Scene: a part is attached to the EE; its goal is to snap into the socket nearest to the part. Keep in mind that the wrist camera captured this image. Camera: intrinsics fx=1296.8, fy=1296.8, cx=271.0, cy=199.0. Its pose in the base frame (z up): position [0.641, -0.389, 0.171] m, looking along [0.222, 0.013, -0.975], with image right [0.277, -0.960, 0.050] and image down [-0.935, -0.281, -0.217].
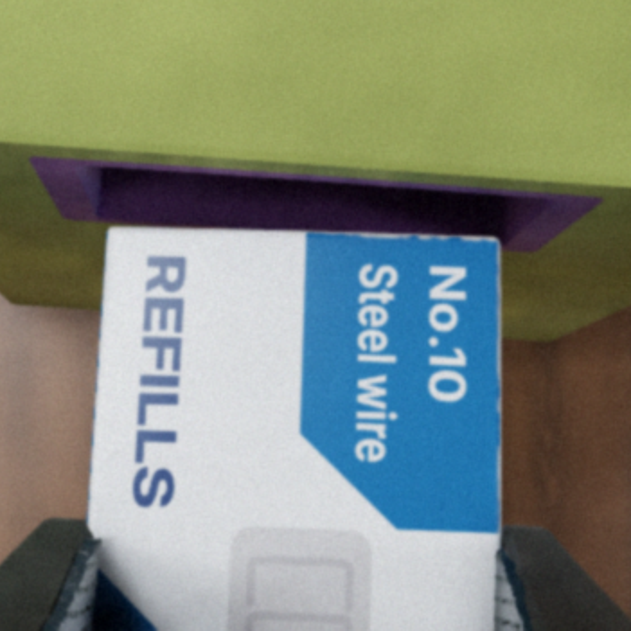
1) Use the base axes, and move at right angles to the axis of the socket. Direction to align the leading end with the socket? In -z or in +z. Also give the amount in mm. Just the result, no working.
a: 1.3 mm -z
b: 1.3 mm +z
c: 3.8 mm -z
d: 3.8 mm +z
d
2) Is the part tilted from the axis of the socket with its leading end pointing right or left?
left
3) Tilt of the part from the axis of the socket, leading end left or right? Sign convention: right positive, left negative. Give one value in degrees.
-2
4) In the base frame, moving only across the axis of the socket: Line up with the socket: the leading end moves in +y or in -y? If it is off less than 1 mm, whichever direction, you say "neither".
neither
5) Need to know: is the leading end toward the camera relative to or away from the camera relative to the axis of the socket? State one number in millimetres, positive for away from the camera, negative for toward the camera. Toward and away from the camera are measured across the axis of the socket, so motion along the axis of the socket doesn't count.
3.8
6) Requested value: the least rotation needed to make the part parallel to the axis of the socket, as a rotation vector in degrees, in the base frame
[0, -1, -2]
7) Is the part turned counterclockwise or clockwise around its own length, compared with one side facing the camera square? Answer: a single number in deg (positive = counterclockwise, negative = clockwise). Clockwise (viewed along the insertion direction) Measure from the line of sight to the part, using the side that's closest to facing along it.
1
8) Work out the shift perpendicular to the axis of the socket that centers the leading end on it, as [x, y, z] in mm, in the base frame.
[0.0, 0.0, 3.8]
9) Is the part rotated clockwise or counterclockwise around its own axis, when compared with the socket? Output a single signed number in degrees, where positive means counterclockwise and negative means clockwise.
4
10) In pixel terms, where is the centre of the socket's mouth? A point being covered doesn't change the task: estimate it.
(308, 209)
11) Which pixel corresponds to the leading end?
(303, 247)
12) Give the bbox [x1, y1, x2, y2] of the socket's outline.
[72, 163, 559, 247]
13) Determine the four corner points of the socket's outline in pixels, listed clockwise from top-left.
(72, 163), (559, 198), (503, 247), (97, 218)
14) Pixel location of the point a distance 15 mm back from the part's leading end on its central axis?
(297, 435)
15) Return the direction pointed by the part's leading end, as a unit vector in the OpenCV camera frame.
[0.04, -0.97, 0.23]
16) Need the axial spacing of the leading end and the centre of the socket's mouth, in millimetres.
2.4 mm
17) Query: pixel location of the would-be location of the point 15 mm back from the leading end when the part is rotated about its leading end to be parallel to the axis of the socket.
(292, 435)
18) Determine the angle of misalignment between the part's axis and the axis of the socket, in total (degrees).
2°
